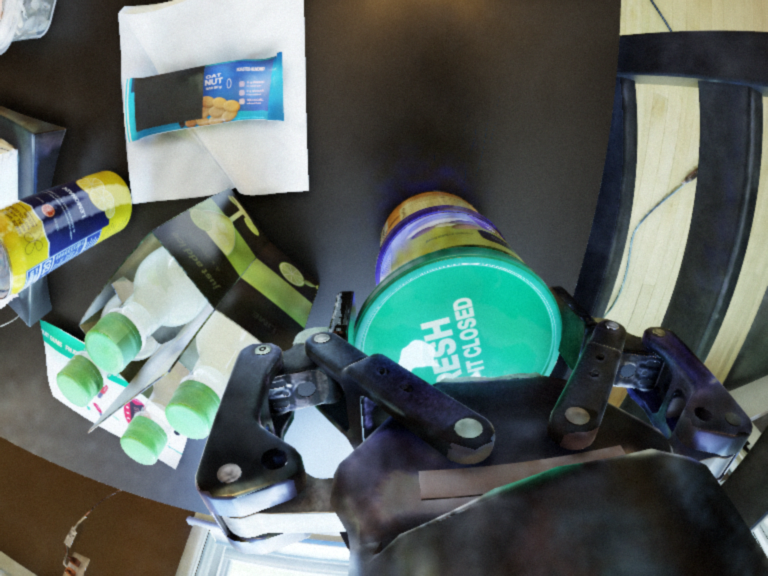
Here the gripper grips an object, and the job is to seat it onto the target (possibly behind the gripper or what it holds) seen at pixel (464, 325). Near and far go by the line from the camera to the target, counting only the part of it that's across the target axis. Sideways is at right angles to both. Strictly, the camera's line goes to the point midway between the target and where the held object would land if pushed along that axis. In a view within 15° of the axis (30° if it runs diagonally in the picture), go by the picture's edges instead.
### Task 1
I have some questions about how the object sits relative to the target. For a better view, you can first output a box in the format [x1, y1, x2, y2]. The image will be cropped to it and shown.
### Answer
[200, 40, 600, 440]
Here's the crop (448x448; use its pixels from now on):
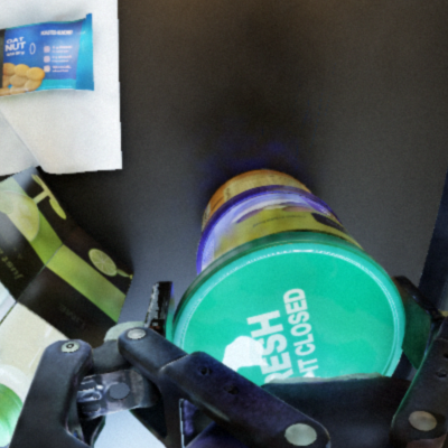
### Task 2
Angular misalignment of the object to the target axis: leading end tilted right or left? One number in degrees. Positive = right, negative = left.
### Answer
0
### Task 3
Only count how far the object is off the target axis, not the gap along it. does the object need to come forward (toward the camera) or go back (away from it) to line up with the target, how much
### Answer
back, 8 mm
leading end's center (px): (289, 344)
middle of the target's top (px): (295, 319)
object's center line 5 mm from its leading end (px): (291, 352)
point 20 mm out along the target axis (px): (304, 345)
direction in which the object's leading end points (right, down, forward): [0.00, -0.43, 0.90]
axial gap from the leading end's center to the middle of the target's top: 27 mm
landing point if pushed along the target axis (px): (279, 308)
